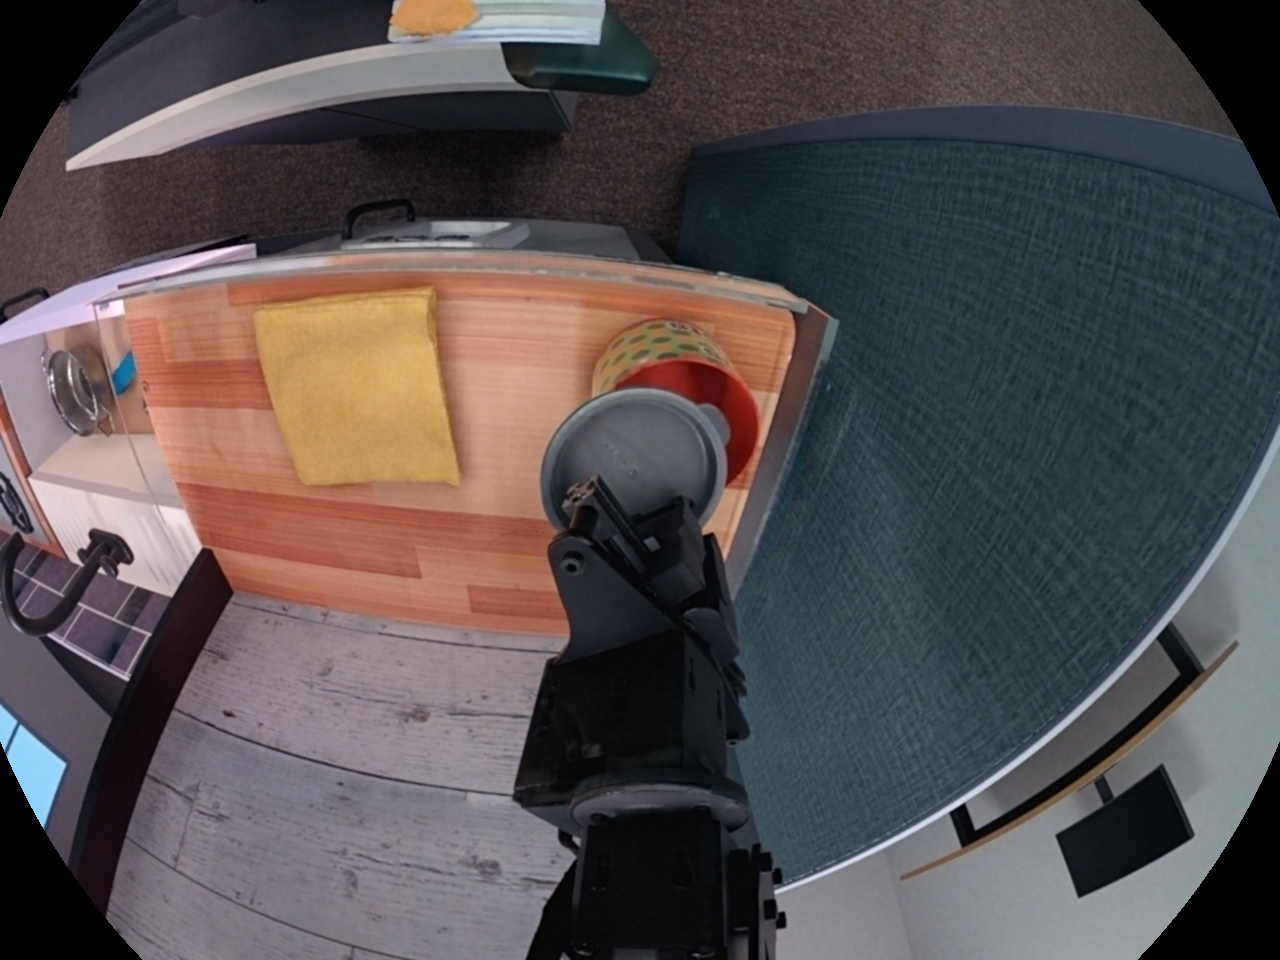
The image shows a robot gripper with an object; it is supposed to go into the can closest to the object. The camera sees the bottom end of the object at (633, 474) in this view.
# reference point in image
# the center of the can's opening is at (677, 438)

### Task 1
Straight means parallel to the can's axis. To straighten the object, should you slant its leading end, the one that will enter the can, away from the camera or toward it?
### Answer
toward
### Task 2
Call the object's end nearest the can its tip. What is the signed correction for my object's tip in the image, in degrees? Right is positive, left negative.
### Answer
11°
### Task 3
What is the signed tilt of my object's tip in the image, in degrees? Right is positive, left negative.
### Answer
-11°
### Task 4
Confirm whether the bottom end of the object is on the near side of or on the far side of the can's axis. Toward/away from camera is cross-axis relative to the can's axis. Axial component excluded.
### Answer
far side
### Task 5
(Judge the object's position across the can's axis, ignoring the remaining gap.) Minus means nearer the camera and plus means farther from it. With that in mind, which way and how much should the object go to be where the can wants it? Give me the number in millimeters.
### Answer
-3.6 mm
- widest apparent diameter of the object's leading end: 157 px
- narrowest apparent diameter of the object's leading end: 140 px
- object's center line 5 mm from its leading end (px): (636, 480)
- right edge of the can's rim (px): (758, 423)
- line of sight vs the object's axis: 27°
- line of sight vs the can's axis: 31°
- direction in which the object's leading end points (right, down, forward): [-0.23, -0.40, 0.89]
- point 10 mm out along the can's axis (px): (681, 452)
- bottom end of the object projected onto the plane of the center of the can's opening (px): (631, 456)
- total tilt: 14°
